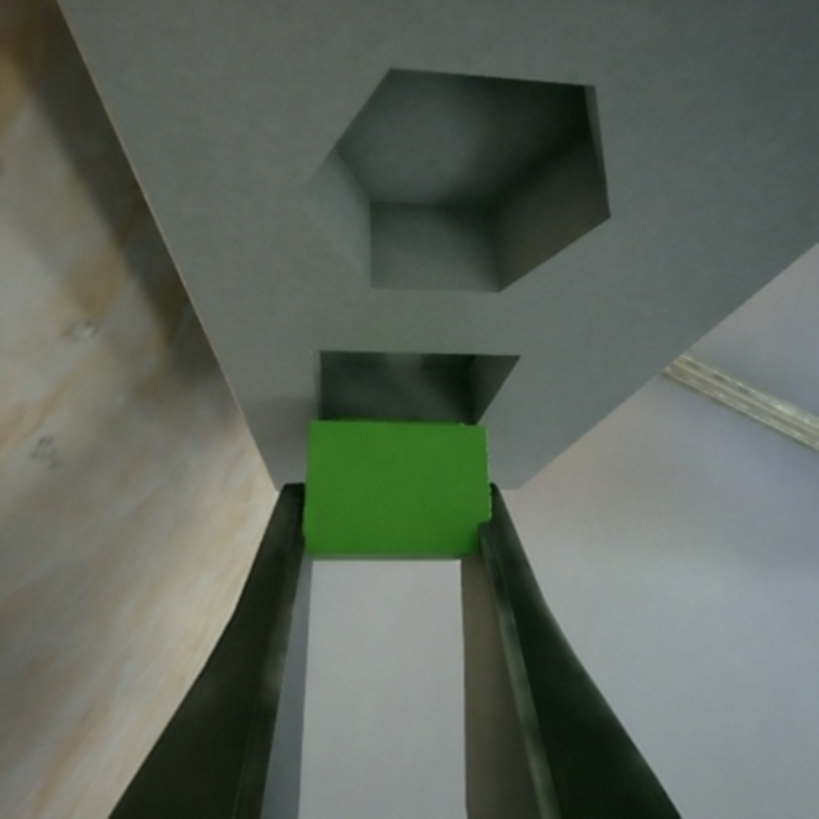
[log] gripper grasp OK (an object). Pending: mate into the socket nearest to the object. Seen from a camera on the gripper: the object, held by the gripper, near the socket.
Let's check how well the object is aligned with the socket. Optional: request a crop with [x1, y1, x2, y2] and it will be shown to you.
[240, 240, 640, 640]
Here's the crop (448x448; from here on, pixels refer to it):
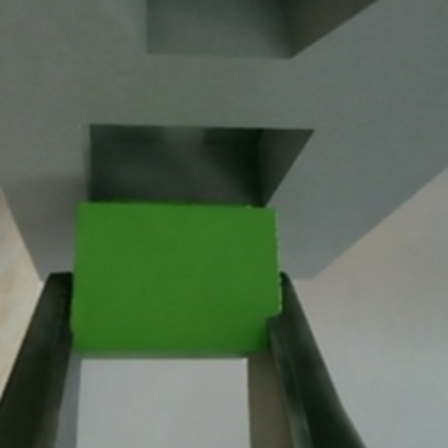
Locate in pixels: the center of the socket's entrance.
(186, 174)
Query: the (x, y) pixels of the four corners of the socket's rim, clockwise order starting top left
(79, 123), (315, 129), (262, 211), (88, 210)
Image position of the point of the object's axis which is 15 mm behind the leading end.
(169, 304)
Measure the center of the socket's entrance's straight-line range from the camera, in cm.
10.0 cm
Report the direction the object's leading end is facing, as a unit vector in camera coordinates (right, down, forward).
[0.00, -0.95, 0.30]
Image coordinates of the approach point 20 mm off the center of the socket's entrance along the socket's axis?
(191, 294)
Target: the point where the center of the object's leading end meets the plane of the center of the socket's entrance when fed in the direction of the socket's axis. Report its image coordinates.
(169, 203)
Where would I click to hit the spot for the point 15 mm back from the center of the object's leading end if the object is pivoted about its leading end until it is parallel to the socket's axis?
(172, 302)
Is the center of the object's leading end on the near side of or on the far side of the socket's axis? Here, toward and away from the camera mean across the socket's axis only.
far side
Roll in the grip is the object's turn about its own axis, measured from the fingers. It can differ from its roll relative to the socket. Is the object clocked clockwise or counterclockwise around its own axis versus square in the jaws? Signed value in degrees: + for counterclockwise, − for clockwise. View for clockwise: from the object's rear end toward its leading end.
-1
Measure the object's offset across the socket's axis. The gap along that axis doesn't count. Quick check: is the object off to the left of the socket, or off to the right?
It's off to the left.
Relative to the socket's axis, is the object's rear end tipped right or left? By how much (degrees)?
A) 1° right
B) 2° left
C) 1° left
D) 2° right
B
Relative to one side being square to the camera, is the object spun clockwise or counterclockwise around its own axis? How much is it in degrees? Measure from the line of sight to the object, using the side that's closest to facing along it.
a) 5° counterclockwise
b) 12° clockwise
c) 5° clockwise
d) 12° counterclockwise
c
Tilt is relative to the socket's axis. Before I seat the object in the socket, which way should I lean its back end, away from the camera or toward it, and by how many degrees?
Toward the camera, by 5 degrees.
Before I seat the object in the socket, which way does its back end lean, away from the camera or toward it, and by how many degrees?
Away from the camera, by 5 degrees.
